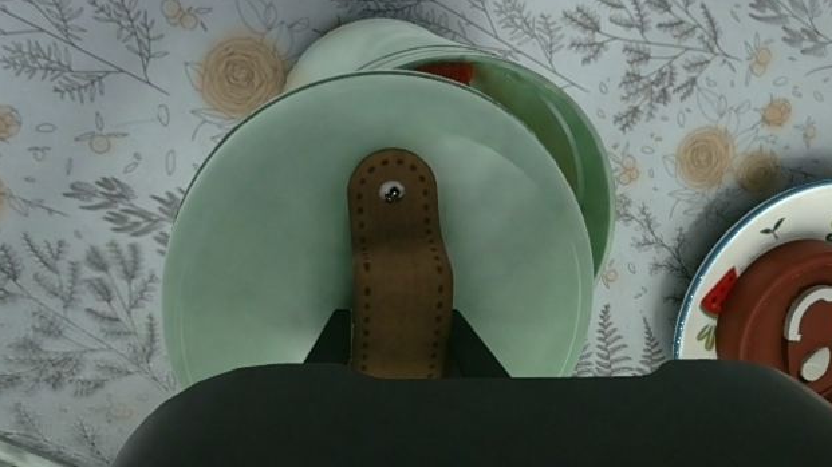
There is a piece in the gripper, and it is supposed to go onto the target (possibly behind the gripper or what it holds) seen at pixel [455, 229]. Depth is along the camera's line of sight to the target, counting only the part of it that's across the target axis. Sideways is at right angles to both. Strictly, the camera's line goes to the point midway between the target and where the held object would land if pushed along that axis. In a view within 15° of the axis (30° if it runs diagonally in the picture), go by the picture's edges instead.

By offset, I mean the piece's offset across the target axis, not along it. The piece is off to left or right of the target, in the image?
Left

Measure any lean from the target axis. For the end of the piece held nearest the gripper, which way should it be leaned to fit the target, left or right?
right

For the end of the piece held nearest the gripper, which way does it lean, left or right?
left
